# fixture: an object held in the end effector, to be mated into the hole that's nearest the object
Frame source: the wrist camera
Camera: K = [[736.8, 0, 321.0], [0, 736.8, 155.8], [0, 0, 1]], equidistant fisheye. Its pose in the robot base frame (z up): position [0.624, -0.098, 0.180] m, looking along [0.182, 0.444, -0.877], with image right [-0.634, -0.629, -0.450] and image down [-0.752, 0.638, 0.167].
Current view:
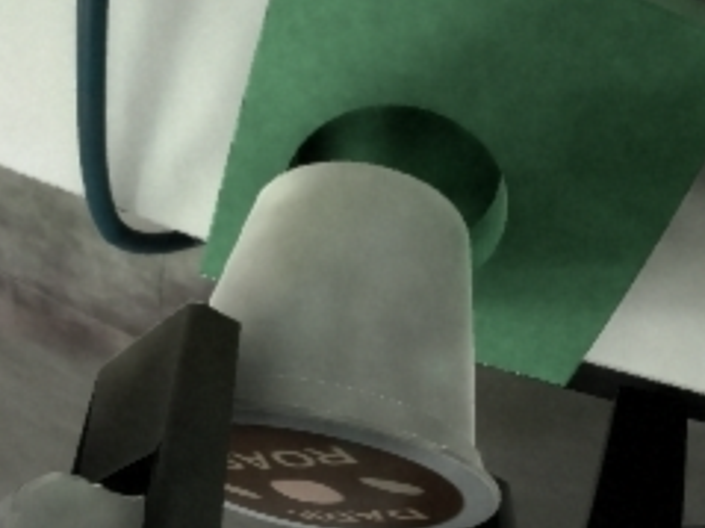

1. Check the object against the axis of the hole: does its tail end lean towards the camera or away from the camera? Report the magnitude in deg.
away, 19°

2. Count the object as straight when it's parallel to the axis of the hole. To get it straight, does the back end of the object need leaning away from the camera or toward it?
Toward the camera

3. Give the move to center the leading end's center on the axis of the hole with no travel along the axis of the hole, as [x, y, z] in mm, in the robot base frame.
[-5.5, -0.3, -2.5]

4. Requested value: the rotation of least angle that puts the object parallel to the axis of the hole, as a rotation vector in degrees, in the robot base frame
[15, 10, 6]
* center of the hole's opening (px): (393, 208)
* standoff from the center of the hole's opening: 15.5 mm

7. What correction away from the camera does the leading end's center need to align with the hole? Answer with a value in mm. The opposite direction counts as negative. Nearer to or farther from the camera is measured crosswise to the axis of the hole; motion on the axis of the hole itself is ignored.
3.1

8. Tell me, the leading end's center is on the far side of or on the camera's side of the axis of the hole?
camera's side
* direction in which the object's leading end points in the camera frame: [0.18, -0.71, 0.68]

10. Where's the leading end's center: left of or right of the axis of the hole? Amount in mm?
left, 5.2 mm

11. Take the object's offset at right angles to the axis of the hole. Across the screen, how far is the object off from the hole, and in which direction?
5.2 mm to the left
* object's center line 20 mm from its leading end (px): (339, 338)

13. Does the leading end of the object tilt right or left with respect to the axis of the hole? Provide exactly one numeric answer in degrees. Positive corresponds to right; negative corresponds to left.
1

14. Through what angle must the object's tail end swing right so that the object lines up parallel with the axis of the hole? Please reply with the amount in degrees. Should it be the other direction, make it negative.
1

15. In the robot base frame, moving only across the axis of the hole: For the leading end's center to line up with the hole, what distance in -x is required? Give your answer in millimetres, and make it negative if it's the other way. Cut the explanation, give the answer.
5.5
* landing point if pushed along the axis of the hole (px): (368, 190)
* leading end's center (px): (360, 236)
